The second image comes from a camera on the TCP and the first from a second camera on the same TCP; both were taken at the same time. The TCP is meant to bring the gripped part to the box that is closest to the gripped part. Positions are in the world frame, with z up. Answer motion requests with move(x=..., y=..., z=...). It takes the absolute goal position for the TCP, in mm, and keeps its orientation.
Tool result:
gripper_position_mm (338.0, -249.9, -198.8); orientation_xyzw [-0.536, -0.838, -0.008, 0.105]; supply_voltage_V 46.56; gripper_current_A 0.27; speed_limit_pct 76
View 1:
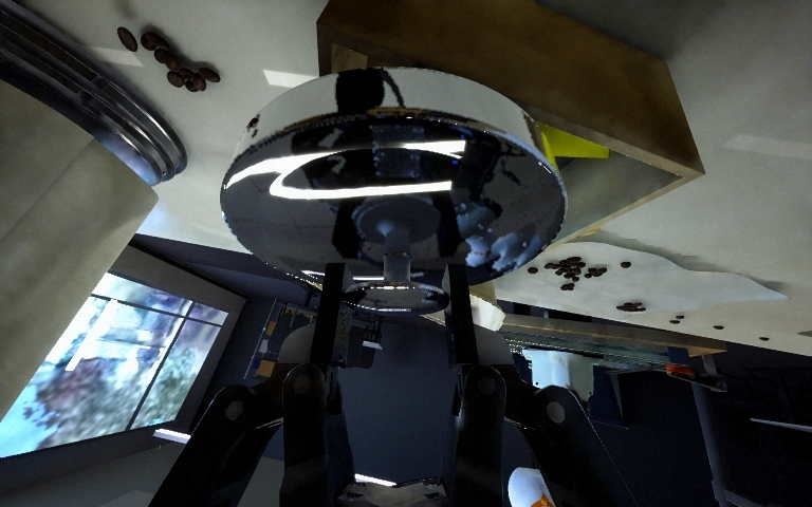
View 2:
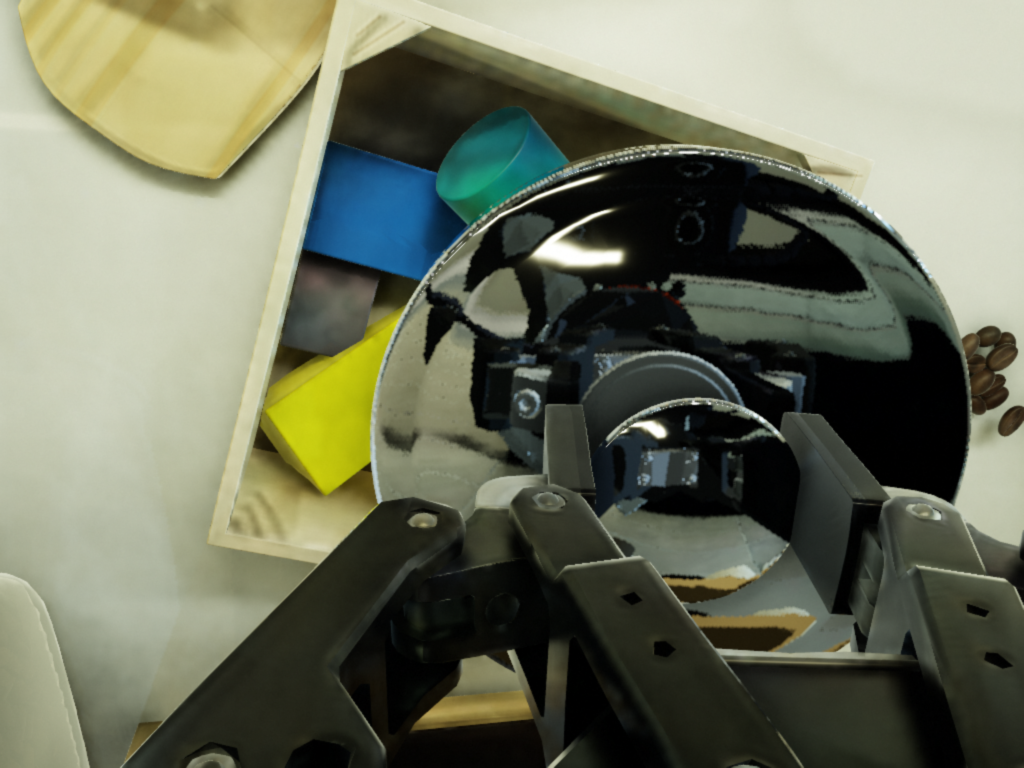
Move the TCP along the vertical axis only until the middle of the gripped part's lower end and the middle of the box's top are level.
move(x=338.0, y=-249.9, z=-215.4)

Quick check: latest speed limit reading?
76%
